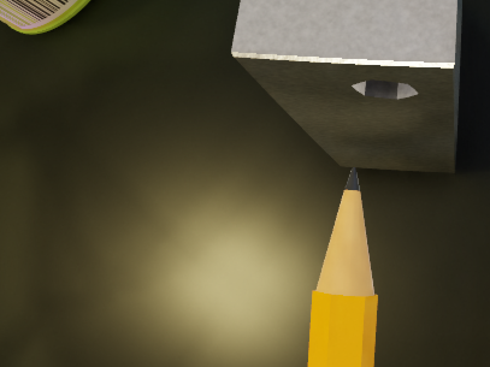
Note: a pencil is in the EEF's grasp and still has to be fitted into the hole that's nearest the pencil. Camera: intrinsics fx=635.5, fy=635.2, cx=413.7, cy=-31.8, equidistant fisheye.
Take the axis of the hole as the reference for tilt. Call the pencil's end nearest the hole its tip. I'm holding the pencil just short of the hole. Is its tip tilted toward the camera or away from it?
Toward the camera.
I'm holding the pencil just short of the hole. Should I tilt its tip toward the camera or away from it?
Away from the camera.
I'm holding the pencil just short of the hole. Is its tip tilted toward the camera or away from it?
Toward the camera.
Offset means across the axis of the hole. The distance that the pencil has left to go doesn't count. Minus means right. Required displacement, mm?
-3.3 mm
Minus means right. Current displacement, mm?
3.3 mm
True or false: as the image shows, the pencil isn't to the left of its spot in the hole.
False
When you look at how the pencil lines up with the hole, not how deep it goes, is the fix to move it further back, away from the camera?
Yes
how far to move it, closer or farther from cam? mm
farther, 10.4 mm
